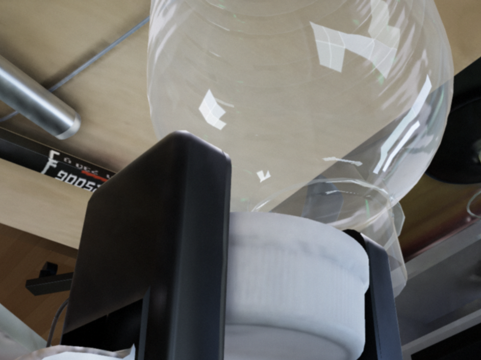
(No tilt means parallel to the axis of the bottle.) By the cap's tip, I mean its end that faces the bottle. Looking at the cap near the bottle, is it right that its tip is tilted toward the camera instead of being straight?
Yes
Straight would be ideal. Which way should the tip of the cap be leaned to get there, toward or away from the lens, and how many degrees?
Away from the lens, 7°
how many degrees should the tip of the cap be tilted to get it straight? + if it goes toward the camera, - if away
-7°
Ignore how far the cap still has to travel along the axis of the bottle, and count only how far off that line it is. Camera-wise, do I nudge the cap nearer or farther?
farther
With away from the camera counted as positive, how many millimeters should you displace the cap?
18 mm
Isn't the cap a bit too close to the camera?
Yes
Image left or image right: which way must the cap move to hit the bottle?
Image right
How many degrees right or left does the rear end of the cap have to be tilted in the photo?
8° right.
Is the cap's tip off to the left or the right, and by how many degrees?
The right, 8°
